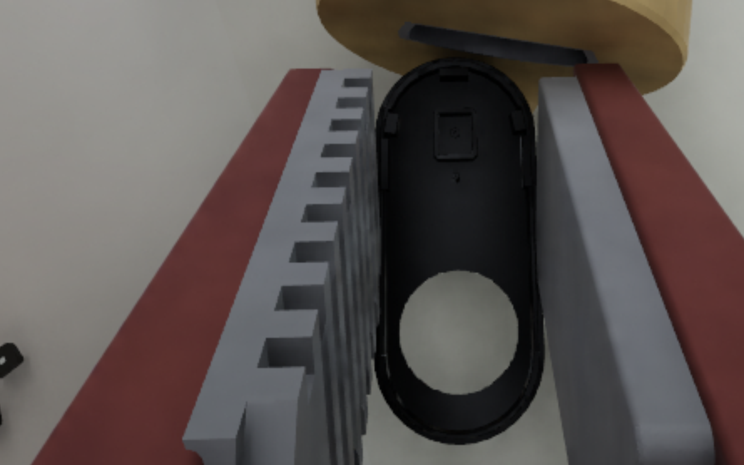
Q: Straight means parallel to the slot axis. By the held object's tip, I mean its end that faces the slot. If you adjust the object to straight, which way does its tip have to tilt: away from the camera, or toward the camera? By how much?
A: Away from the camera, 3 degrees

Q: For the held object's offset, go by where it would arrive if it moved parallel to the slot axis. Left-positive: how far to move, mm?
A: -3.7 mm

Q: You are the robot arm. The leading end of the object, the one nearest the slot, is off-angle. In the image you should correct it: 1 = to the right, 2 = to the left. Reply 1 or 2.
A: 1

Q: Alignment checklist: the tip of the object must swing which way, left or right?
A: right

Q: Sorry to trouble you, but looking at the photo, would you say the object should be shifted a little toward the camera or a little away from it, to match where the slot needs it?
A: toward

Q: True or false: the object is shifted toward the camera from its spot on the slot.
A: False

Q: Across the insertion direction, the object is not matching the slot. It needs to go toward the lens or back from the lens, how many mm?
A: Toward the lens, 3.9 mm.
